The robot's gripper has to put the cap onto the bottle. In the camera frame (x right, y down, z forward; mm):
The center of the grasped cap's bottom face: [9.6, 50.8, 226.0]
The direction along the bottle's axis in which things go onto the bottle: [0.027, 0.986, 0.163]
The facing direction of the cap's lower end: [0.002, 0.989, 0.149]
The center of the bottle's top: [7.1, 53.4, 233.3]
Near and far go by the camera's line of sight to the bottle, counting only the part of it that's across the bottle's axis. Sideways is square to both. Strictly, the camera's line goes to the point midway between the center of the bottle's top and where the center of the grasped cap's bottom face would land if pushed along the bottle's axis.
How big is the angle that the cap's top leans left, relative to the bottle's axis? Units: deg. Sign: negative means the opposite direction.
-1
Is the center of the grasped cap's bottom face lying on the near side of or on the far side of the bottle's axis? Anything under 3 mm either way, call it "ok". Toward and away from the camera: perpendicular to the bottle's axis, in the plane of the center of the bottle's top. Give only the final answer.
Near side
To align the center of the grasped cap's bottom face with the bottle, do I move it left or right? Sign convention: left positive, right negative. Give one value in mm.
2.9
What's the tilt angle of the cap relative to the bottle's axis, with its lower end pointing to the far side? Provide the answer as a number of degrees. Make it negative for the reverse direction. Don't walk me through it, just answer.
-1
